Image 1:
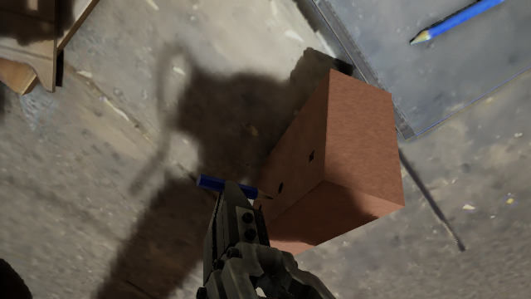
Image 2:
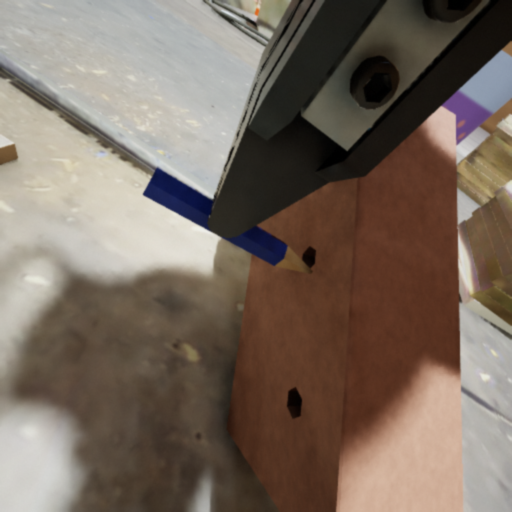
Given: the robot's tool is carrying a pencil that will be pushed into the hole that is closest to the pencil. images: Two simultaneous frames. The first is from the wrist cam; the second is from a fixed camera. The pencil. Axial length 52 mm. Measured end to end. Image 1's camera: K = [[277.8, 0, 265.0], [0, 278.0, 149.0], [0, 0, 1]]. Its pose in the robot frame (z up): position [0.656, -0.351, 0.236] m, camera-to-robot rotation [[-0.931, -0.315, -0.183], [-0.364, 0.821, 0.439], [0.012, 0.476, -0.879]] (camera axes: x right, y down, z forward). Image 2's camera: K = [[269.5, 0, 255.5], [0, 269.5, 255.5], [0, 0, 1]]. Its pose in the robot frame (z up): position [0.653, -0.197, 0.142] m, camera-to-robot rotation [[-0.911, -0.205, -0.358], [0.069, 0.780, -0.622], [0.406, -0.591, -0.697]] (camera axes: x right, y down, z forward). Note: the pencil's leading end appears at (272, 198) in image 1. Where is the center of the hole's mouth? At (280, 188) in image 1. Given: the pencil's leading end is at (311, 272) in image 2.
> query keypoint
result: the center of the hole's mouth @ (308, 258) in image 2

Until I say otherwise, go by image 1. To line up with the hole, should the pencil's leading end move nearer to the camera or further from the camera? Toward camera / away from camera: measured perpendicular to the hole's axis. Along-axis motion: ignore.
nearer
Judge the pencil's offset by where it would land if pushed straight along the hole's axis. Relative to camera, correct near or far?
Near
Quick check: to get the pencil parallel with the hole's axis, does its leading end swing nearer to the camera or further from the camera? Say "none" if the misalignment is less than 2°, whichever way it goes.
nearer
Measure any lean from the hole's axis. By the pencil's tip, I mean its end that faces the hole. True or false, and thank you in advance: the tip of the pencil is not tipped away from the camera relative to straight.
False
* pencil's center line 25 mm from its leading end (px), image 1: (239, 190)
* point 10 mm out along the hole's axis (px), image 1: (266, 183)
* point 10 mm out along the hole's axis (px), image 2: (282, 252)
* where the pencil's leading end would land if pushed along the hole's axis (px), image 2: (317, 273)
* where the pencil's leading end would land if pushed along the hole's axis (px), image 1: (276, 199)
